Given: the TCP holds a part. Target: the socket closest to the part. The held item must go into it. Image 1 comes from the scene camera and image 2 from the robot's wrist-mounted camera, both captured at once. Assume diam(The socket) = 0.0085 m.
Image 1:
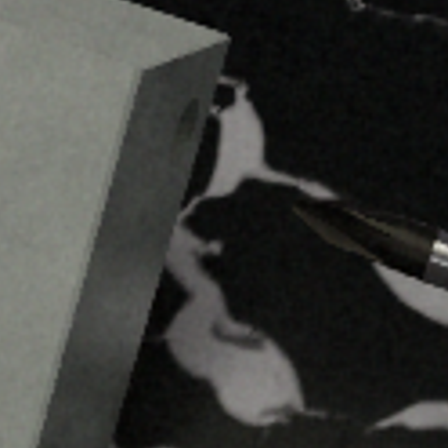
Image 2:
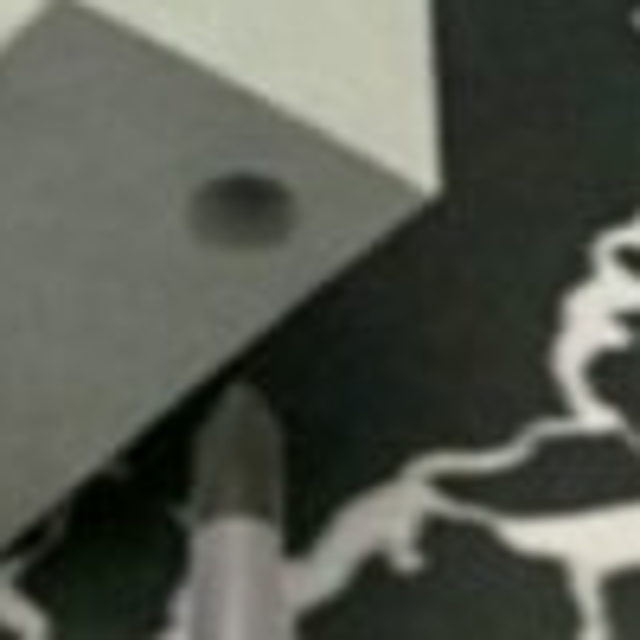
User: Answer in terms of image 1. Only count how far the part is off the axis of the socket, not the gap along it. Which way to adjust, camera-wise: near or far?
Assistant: Near.
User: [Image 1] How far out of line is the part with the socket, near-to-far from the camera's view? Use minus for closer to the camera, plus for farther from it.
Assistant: +4.2 mm
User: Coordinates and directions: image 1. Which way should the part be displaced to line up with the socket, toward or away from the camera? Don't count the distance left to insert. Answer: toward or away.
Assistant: toward
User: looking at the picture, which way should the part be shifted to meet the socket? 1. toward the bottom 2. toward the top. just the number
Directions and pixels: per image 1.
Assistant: 2
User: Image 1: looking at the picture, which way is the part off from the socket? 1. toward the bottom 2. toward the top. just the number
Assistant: 1
